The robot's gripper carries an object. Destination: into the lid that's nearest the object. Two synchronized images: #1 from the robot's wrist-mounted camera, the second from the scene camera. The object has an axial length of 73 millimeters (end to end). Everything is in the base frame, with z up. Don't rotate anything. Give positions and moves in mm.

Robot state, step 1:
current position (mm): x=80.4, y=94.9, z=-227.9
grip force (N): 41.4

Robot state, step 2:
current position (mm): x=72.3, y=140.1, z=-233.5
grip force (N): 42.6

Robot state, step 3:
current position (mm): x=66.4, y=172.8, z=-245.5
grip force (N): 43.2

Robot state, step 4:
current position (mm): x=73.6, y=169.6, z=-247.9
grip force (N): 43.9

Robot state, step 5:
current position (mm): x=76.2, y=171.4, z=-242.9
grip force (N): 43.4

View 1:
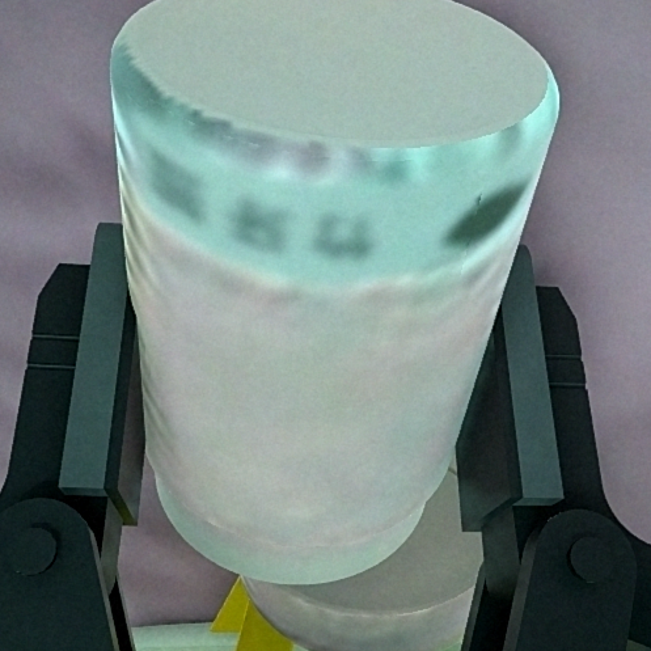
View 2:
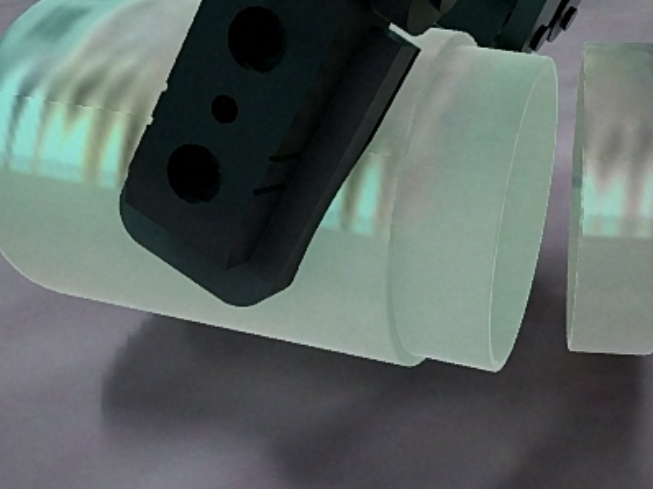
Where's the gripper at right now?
x=76.2, y=171.4, z=-242.9
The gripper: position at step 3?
x=66.4, y=172.8, z=-245.5
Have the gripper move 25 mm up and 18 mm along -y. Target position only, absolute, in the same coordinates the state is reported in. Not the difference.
x=76.2, y=153.4, z=-217.9
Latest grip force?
43.4 N
